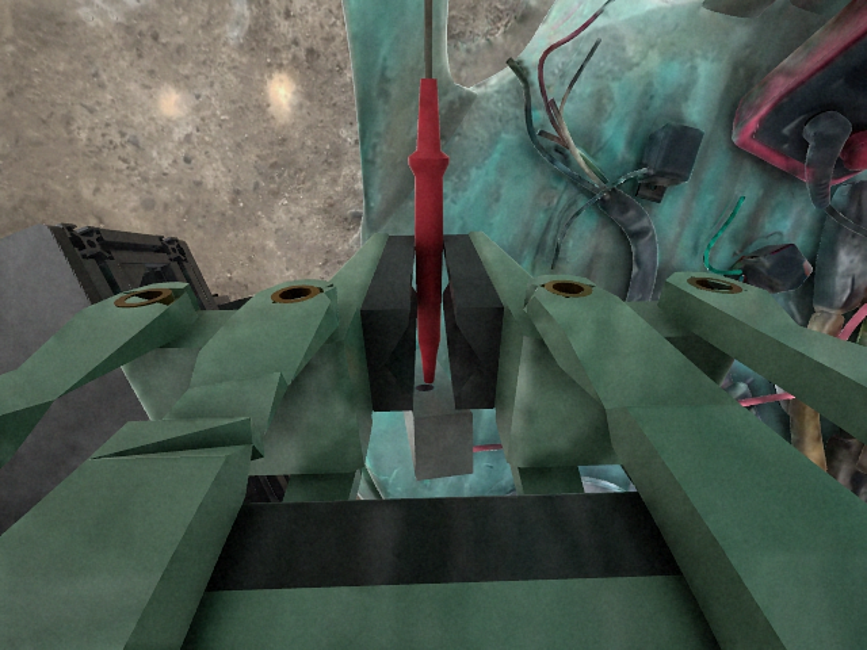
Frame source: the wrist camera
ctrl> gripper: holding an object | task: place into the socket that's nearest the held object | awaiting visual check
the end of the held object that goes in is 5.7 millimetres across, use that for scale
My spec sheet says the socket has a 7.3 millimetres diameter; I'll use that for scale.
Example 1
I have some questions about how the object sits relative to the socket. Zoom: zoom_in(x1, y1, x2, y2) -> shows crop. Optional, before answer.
zoom_in(340, 260, 480, 400)
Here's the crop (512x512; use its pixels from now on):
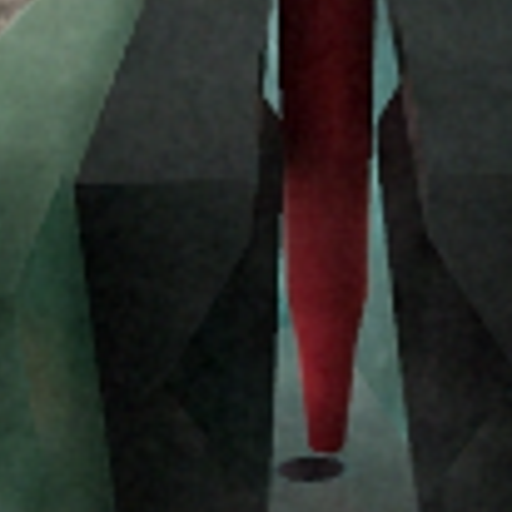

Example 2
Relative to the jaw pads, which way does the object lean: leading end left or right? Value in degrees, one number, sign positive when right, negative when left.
-1

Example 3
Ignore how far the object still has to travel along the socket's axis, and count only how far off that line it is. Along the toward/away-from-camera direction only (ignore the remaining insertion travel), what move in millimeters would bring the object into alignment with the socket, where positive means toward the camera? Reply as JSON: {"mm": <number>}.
{"mm": -5.4}

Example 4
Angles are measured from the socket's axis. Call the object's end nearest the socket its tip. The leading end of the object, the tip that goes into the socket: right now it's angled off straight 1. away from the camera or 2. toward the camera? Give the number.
1

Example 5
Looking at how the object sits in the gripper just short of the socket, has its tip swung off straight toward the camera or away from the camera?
Its tip has swung 22° away from the camera.
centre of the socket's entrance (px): (310, 468)
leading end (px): (327, 441)
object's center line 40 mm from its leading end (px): (325, 67)
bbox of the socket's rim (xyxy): [275, 456, 346, 481]
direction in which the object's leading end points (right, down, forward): [0.00, 0.85, 0.53]
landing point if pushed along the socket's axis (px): (328, 487)
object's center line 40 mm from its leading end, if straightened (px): (313, 31)
